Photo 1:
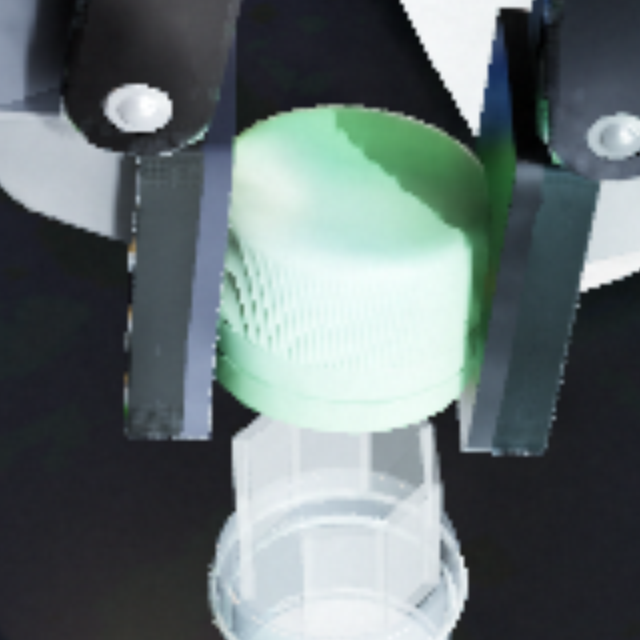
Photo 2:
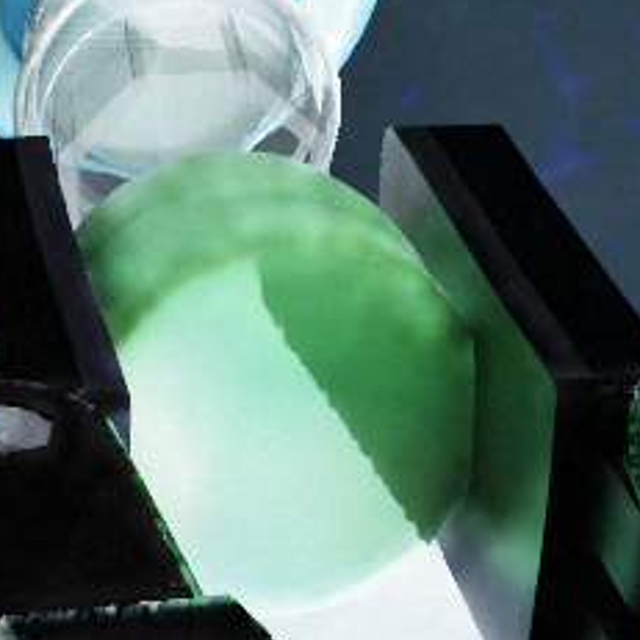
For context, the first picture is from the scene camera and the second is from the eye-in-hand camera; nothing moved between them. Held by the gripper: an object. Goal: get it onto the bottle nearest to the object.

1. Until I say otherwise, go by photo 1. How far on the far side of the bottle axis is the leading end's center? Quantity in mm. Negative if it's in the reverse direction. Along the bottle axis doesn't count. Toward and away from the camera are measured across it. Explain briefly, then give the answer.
Photo 1: leading end at (339, 344), bottle at (336, 462)
Photo 2: leading end at (222, 330), bottle at (194, 199)
Let g be the gap along the axis, d the offset away from photo 1's camera, and s the offset to the right in photo 1
s ≈ 0.5 mm
In photo 1 it looks 10.8 mm out along the axis: 0.68 g + 0.74 d = 10.8
In photo 2 it looks 8.9 mm out along the axis: 0.39 g - 0.89 d + 0.23 s = 8.9
Solving: g = 18.0 mm, d = -2.0 mm
So: -2.0
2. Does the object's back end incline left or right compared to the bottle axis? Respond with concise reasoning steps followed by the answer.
Leading end at (339, 344)
10 mm back along its center line: (349, 259)
If it were straight, that would be at (338, 265)
The difference has a component of 10.6 px right
At about 11.36 px/mm, that's 10.6 / 11.36 = 0.9 mm
Its back end leans asin(0.9 / 10) = 5° that way, so its leading end points left
So: Right
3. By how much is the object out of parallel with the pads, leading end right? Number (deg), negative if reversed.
0
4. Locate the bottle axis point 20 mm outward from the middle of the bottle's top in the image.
(334, 315)
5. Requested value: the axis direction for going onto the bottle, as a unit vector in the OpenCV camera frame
[-0.13, 0.71, 0.69]
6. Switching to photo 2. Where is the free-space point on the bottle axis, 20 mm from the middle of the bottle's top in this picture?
(219, 314)
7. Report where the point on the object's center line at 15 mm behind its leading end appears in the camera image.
(269, 412)
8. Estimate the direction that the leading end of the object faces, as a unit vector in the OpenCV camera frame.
[-0.03, -0.33, 0.94]
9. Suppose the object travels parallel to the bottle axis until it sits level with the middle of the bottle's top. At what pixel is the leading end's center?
(199, 224)
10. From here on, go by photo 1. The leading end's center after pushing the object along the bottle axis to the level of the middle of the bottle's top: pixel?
(341, 477)
